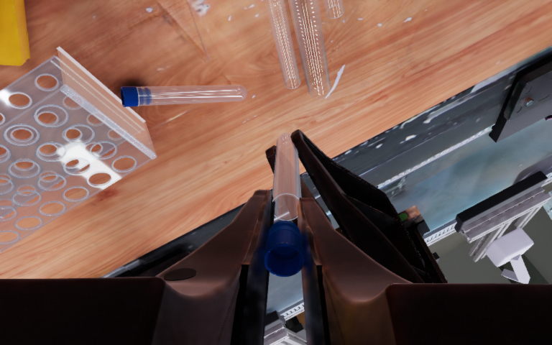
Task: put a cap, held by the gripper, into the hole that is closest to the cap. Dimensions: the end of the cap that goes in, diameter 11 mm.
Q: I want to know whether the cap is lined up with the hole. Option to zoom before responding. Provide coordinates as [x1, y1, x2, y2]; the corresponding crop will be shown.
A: [210, 170, 340, 300]
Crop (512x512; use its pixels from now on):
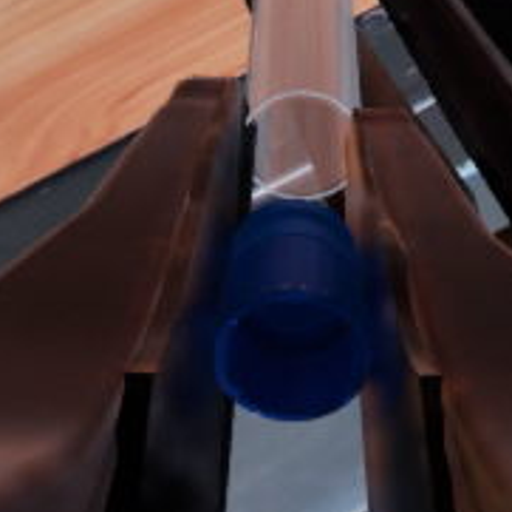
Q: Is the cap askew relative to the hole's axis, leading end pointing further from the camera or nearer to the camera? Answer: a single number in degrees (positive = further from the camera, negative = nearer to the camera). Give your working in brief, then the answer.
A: Leading end at [294, 242]
10 mm back along its center line: [292, 308]
If it were straight, that would be at [292, 308]
The difference has a component of 0.3 px nearer to the camera
At about 9.88 px/mm, that's 0.3 / 9.88 = 0.0 mm
Its rear end leans asin(0.0 / 10) = 0° that way
So: 0
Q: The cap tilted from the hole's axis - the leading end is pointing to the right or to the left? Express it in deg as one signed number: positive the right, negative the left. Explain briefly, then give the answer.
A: Leading end at [294, 242]
10 mm back along its center line: [292, 308]
If it were straight, that would be at [292, 308]
The difference has a component of 0.2 px to the left
At about 11.9 px/mm, that's 0.2 / 11.9 = 0.0 mm
Its rear end leans asin(0.0 / 10) = 0° that way
So: 0
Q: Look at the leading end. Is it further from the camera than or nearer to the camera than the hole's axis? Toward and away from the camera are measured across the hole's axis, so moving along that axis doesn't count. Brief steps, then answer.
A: Leading end at [294, 242], hole at [301, 146]
Gap along the axis ≈ 12.4 mm
Pushed straight in, it lands at [295, 170]
Its miss has a component of 23.9 px further from the camera
Scale that way ≈ 8.96 px/mm
Offset = 23.9 / 8.96 = 2.7 mm
So: further
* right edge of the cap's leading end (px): [354, 243]
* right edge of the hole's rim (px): [360, 147]
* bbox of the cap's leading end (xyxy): [233, 189, 354, 292]
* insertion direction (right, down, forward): [0.03, -0.42, 0.91]
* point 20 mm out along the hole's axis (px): [300, 265]
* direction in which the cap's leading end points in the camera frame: [0.03, -0.41, 0.91]
